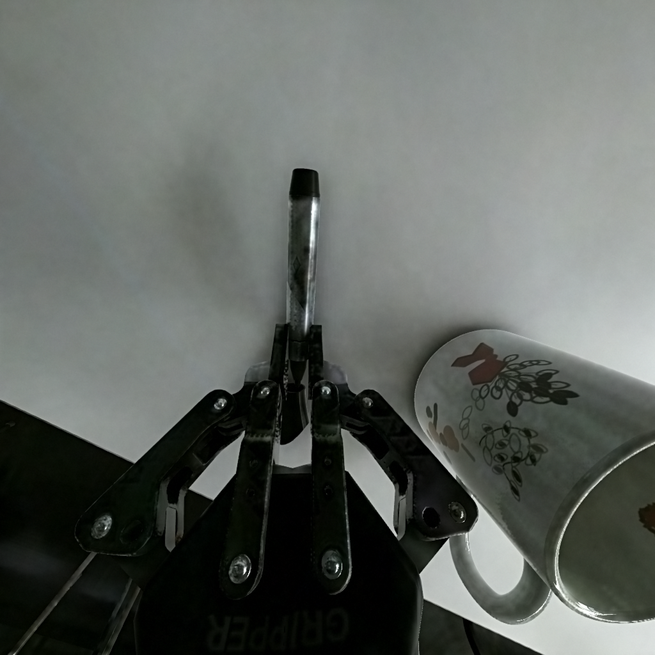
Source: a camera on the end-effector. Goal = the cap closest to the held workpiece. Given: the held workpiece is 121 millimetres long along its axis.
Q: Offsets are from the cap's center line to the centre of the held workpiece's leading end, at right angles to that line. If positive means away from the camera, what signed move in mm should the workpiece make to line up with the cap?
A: +2.8 mm
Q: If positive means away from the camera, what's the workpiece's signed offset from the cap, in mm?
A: -2.8 mm
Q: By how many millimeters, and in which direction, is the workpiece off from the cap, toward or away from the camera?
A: 2.8 mm toward the camera
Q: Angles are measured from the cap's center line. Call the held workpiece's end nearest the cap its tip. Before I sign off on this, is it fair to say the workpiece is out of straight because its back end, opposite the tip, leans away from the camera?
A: No
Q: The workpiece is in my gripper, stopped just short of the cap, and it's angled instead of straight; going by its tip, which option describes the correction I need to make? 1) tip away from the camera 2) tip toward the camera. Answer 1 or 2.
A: 2
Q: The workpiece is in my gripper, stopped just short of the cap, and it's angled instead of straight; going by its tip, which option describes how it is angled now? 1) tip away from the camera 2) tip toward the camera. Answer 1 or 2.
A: 1
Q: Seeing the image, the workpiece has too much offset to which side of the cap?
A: The right
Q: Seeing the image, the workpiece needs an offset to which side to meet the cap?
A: The left
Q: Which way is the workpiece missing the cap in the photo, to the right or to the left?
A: It's missing it to the right.
